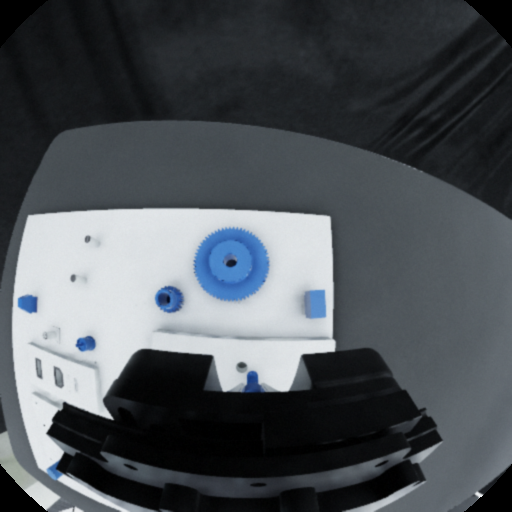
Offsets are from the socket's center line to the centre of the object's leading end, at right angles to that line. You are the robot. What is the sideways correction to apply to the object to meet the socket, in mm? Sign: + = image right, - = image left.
-8.2 mm
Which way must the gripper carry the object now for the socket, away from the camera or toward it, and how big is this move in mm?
Toward the camera, 5.5 mm.
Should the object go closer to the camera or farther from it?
Closer
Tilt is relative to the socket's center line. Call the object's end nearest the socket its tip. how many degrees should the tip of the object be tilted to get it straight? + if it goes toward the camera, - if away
-15°
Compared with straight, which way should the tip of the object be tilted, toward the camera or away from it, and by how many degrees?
Away from the camera, 15°
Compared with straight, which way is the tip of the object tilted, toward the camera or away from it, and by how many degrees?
Toward the camera, 15°
